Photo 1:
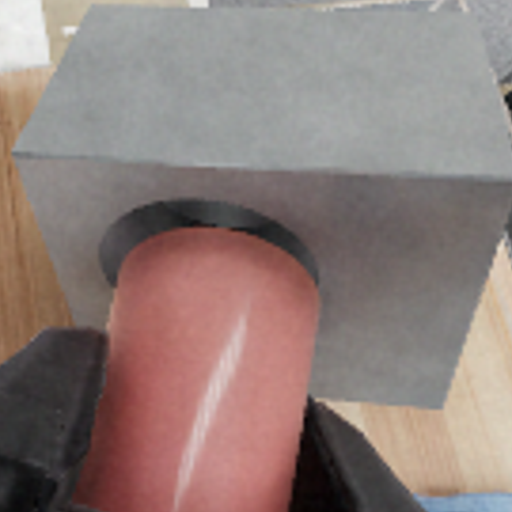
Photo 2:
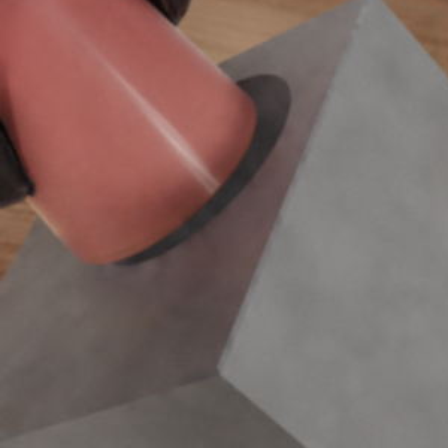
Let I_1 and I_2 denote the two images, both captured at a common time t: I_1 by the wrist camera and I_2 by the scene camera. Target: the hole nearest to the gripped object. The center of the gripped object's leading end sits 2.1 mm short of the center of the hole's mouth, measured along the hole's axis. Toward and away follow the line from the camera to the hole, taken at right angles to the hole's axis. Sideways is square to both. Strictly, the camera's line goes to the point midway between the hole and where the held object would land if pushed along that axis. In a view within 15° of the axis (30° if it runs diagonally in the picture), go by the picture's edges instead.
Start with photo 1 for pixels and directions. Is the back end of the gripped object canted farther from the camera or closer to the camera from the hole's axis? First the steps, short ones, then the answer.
If it were straight, the gripped object would be seen about 56° from end-on
It's seen about 53° from end-on
Its back end leans 56 - 53 = 3° closer to the camera, so its leading end points farther from the camera
=> closer
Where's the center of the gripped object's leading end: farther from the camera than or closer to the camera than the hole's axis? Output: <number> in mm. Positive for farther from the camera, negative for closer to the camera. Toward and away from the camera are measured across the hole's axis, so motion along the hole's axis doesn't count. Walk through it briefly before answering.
Photo 1: leading end at (218, 297), hole at (208, 274)
Photo 2: leading end at (163, 175), hole at (193, 166)
Let g be the gap along the axis, d the offset away from photo 1's camera, and s the offset to the right in photo 1
s ≈ 2.9 mm
In photo 1 it looks 4.3 mm out along the axis: 0.82 g + 0.58 d - 0.01 s = 4.3
In photo 2 it looks 5.0 mm across the axis (down is positive): 0.55 d + 0.84 s = 5.0
Solving: g = 2.0 mm, d = 4.7 mm
=> +4.7
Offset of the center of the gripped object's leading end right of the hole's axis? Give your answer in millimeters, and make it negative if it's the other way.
+2.9
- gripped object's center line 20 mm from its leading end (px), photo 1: (201, 384)
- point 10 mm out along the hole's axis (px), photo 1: (200, 315)
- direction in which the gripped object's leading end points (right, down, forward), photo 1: [0.13, -0.61, 0.78]
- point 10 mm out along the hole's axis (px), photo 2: (155, 130)
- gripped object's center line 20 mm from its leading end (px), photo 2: (89, 98)
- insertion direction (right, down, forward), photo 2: [0.57, 0.63, 0.52]
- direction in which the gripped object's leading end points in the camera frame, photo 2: [0.52, 0.66, 0.55]
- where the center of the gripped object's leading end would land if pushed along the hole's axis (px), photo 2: (170, 182)
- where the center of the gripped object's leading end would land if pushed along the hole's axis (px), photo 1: (219, 289)
